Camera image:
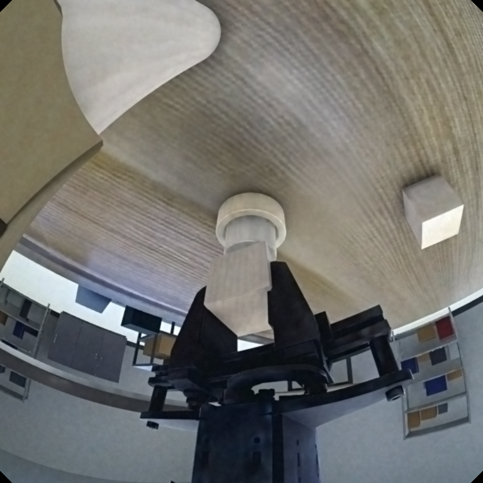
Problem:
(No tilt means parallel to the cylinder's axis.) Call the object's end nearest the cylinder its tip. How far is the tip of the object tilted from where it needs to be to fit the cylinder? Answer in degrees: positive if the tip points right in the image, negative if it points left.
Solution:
-2°
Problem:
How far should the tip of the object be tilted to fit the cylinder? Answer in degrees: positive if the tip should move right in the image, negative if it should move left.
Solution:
+2°
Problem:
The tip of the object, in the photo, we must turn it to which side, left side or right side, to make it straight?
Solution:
right
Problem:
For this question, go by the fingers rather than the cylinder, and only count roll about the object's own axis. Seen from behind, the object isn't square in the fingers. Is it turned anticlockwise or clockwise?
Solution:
clockwise
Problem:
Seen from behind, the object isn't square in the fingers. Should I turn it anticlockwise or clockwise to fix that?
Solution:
anticlockwise
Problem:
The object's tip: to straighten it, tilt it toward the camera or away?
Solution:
Toward, by 15°.
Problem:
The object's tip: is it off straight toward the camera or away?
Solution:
Away, by 15°.
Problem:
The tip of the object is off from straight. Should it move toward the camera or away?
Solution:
toward
